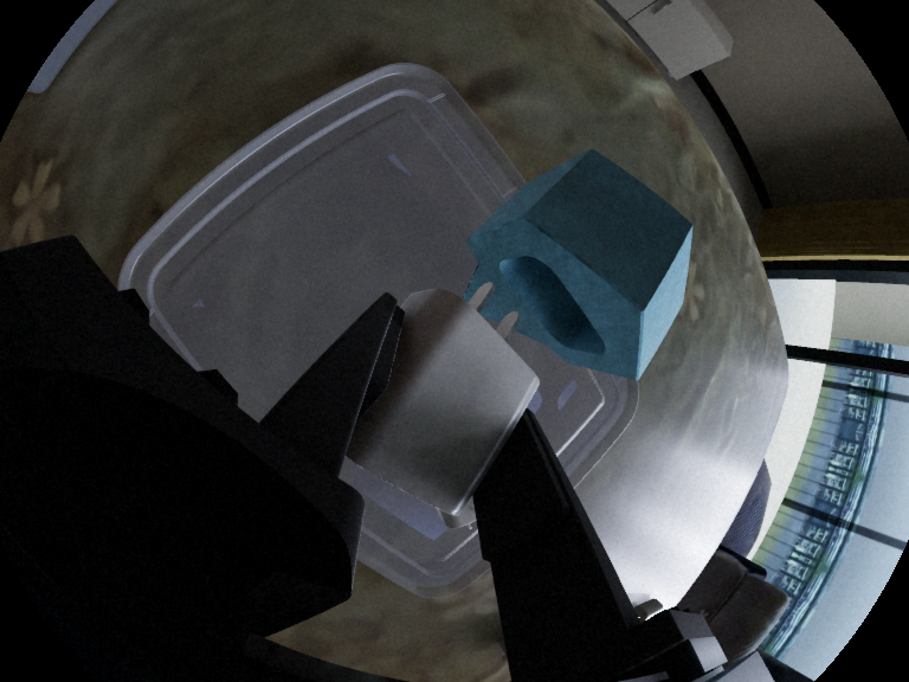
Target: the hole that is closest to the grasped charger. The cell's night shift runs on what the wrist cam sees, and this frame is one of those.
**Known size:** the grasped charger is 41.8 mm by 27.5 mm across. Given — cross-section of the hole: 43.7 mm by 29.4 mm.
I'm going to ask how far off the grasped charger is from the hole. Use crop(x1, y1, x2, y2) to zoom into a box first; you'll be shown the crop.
crop(300, 100, 790, 590)
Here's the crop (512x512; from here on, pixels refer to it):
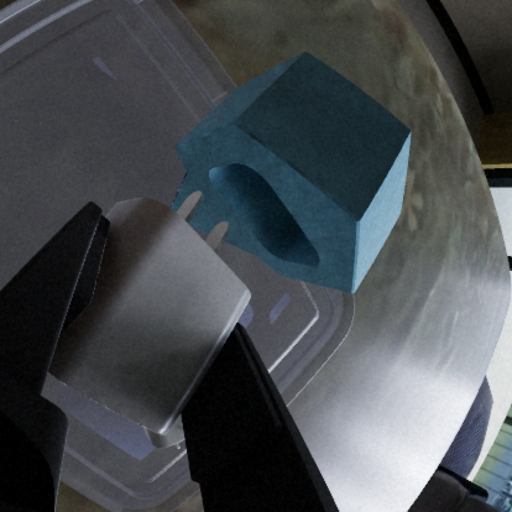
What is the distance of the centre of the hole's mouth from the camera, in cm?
11.5 cm
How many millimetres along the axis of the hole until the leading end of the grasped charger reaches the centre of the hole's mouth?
12.8 mm
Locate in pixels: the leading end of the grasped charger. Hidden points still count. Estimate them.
[213, 207]
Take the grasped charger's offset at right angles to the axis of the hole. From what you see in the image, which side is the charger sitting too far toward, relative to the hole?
The left
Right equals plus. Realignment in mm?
13.6 mm
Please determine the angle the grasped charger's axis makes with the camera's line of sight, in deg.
62 degrees
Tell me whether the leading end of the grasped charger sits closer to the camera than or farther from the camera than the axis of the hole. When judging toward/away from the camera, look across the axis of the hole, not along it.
Closer
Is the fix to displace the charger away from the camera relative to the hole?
Yes
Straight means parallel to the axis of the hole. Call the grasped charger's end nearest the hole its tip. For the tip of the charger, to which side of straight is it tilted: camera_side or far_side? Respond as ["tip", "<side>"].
["tip", "far_side"]
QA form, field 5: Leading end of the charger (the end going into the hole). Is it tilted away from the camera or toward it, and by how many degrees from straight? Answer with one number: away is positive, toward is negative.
7°
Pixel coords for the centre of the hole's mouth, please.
[264, 218]
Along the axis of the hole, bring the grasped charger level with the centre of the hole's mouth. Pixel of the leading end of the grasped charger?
[240, 177]
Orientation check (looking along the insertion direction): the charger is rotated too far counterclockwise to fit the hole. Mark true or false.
False
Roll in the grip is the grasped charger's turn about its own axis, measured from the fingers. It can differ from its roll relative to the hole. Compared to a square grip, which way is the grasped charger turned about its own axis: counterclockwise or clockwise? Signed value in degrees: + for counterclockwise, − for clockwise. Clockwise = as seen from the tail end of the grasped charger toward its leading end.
-10
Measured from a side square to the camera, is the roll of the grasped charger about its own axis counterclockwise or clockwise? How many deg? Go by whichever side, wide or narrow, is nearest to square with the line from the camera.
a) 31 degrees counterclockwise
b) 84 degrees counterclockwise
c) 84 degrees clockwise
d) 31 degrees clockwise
d
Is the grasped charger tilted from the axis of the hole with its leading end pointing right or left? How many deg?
Left, 8 degrees
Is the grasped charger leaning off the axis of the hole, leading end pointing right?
No
